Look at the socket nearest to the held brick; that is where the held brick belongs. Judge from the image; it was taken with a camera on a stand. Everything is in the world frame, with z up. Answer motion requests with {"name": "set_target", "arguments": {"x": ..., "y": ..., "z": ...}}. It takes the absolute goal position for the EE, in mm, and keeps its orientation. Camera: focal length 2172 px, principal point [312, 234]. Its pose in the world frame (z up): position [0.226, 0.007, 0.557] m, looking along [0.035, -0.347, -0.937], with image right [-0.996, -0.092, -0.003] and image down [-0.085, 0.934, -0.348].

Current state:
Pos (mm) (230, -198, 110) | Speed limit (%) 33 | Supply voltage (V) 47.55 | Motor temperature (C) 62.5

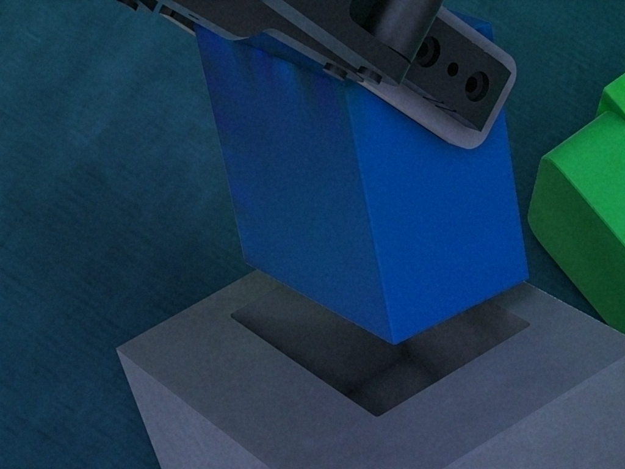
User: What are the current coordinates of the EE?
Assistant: (230, -198, 110)
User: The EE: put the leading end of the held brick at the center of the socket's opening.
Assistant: {"name": "set_target", "arguments": {"x": 231, "y": -188, "z": 104}}
